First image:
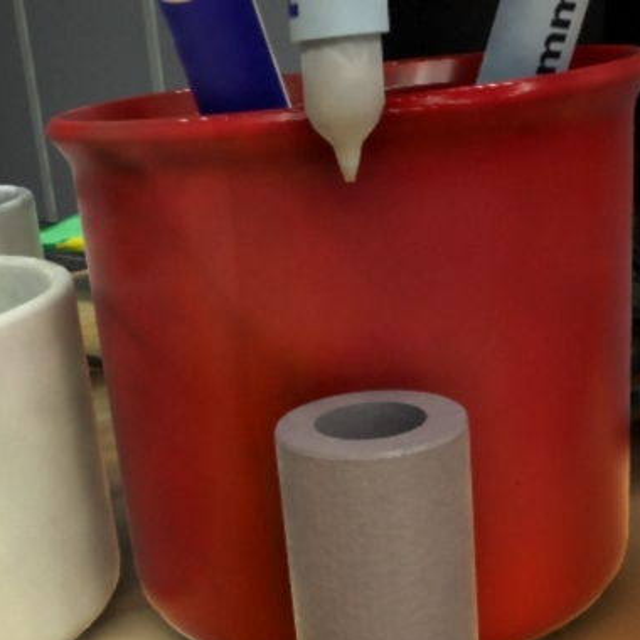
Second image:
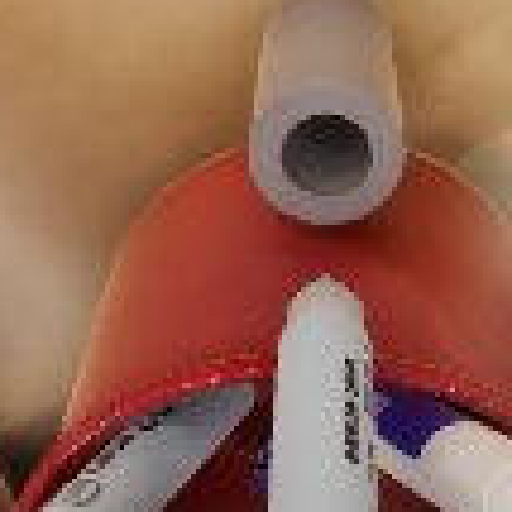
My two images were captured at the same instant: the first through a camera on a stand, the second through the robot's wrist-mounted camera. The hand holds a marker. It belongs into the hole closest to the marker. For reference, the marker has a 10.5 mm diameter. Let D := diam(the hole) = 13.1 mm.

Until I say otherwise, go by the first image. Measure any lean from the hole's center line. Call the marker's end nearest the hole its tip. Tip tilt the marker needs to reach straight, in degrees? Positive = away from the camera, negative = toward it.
+2°
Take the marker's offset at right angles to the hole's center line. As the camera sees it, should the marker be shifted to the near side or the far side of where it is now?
the near side
